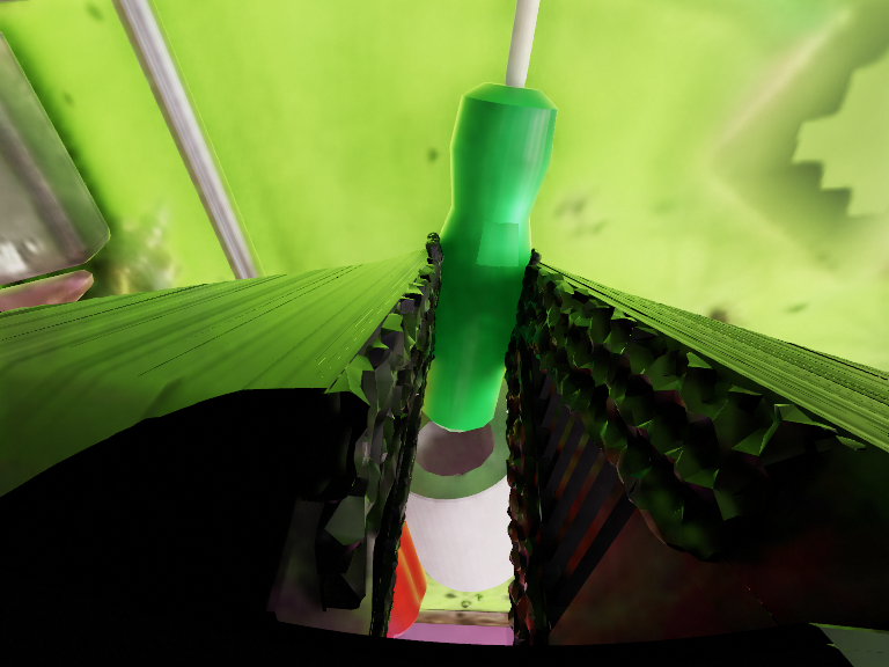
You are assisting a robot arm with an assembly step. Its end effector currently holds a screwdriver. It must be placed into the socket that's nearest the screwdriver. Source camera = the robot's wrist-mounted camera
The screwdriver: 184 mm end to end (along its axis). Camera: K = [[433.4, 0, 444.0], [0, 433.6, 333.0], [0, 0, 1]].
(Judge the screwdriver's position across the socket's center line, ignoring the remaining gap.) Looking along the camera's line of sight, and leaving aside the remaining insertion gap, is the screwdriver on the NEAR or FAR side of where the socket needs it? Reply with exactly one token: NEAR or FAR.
FAR
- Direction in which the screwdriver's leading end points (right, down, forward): [-0.11, 0.83, 0.54]
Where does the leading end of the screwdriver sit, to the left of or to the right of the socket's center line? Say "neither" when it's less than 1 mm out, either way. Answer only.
Right
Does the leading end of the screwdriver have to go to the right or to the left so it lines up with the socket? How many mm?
1.7 mm left
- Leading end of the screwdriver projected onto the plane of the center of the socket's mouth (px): [456, 423]
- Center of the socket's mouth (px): [453, 442]
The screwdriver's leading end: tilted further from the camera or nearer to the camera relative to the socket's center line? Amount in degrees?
4 degrees further
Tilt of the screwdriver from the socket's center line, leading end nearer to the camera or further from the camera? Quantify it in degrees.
4 degrees further
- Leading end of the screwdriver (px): [455, 415]
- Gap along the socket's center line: 2.5 mm
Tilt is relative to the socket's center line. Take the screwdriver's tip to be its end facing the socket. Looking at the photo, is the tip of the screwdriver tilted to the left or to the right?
To the left.
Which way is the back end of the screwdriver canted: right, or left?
It's canted right.
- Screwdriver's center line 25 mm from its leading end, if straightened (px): [438, 328]
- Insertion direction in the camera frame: [0.16, 0.84, 0.51]
